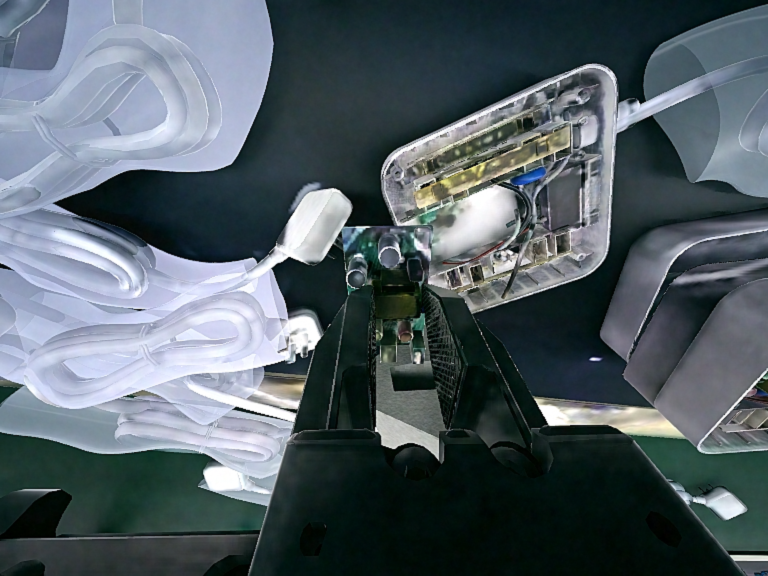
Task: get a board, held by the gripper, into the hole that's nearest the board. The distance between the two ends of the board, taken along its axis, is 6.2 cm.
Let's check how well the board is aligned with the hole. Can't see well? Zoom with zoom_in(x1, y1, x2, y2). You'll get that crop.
zoom_in(300, 180, 550, 430)
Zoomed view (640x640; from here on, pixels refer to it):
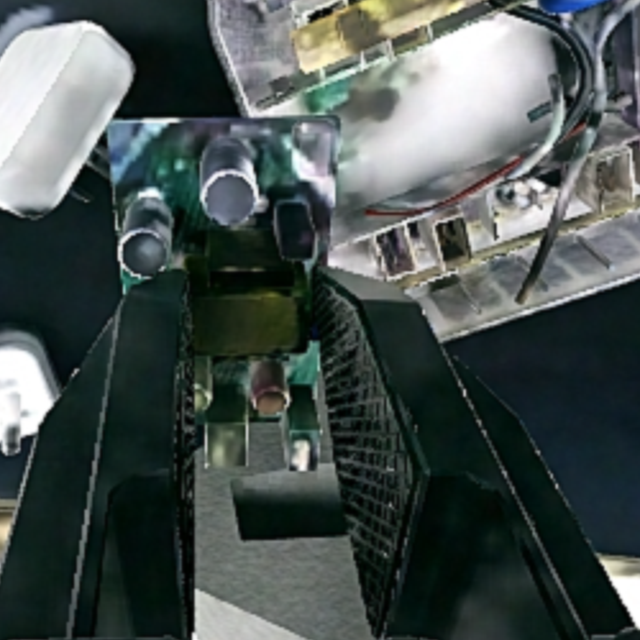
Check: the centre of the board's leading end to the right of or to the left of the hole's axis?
Left
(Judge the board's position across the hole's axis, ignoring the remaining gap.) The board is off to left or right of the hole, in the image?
Left
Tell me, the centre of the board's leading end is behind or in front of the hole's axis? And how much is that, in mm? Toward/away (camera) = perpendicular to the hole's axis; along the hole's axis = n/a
Behind, 0.7 mm
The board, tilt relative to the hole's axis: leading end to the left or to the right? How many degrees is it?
Left, 6°
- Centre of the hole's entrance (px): (327, 499)
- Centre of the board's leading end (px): (226, 445)
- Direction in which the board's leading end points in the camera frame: [0.01, 0.85, 0.53]
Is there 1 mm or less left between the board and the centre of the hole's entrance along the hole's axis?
No
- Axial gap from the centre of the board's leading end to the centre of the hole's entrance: 16.1 mm
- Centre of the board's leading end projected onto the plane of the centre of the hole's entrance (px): (234, 502)
